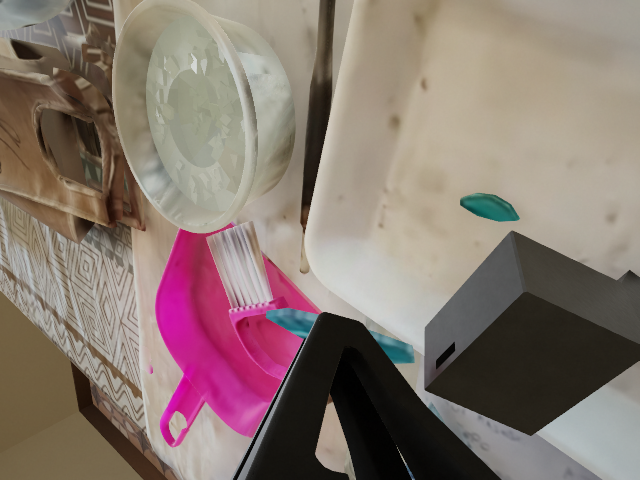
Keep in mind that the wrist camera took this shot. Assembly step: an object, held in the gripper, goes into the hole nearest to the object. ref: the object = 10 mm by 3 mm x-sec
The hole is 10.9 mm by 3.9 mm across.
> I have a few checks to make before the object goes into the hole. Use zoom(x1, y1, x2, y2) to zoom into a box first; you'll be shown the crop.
zoom(360, 310, 470, 420)
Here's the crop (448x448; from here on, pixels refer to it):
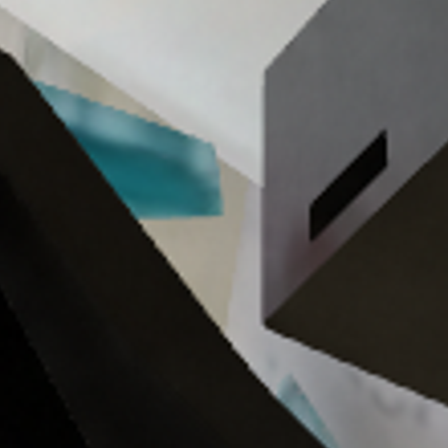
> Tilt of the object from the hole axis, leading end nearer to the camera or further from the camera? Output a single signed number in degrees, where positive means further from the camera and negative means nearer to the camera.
6.7
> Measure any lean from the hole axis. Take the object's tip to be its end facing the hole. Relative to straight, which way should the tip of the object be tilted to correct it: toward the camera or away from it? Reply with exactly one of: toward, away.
toward
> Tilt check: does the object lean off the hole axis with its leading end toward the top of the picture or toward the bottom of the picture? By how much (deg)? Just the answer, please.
5.8 degrees up
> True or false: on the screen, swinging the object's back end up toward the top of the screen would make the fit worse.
False
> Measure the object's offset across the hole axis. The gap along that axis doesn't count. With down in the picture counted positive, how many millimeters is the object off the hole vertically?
4.5 mm
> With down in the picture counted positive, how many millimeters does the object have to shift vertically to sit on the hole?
-4.5 mm
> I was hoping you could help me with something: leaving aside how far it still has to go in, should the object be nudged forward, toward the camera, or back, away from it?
forward
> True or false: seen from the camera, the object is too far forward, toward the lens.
False
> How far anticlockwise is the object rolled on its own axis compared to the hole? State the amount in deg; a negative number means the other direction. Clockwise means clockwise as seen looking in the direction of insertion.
4.8
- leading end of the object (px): (225, 196)
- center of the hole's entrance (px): (347, 186)
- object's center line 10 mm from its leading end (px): (114, 162)
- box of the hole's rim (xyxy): [309, 127, 387, 244]
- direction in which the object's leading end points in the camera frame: [0.92, 0.32, 0.24]
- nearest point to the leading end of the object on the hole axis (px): (275, 154)
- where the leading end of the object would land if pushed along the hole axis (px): (294, 226)
